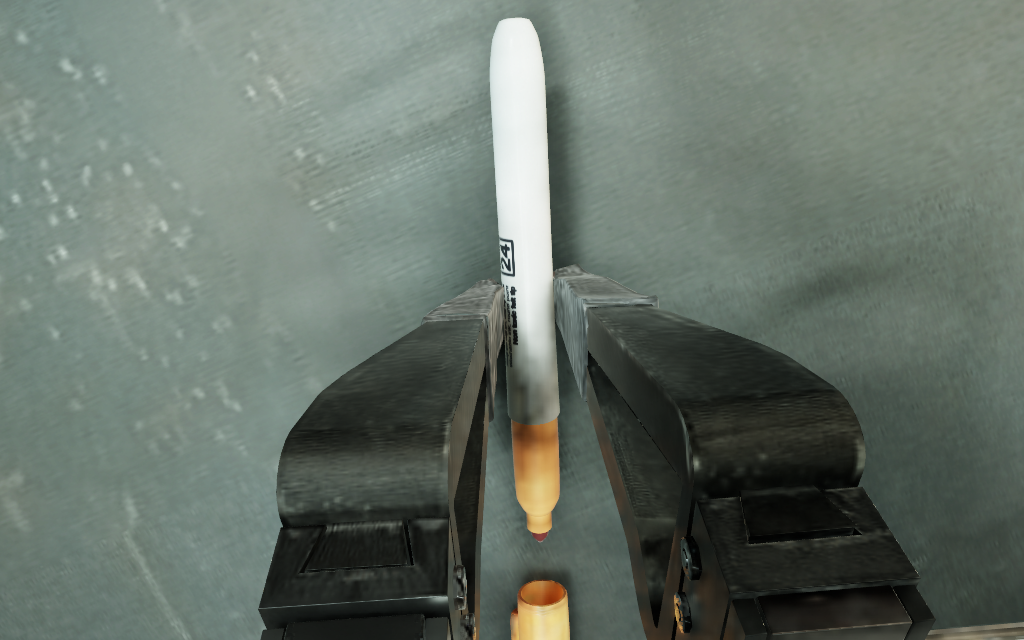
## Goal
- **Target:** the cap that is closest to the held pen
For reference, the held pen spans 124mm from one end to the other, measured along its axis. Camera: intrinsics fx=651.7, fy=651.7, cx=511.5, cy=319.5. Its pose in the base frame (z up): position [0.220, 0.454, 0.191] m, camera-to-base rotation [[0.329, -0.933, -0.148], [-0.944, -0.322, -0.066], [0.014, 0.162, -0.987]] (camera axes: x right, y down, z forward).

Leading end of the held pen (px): (540, 541)
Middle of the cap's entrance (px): (542, 592)
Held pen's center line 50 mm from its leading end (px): (531, 362)
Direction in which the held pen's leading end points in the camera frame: [0.06, 0.95, 0.32]
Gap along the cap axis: 15 mm
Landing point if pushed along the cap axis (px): (542, 593)
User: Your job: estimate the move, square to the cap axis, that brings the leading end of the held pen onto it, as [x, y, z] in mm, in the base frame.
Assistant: [-0.1, 0.1, -0.3]
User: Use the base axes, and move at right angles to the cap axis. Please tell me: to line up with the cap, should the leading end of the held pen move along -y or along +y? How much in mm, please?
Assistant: 0 mm
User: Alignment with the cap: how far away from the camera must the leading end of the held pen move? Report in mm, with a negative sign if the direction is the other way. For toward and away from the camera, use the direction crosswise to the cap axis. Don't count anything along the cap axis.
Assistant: 0
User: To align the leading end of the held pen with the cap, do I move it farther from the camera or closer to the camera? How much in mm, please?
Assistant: 0 mm
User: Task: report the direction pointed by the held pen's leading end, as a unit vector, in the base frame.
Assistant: [-0.91, -0.38, -0.16]
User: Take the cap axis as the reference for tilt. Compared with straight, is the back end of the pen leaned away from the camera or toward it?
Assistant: Toward the camera
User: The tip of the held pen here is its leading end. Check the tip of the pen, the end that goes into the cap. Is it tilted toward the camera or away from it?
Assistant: Away from it
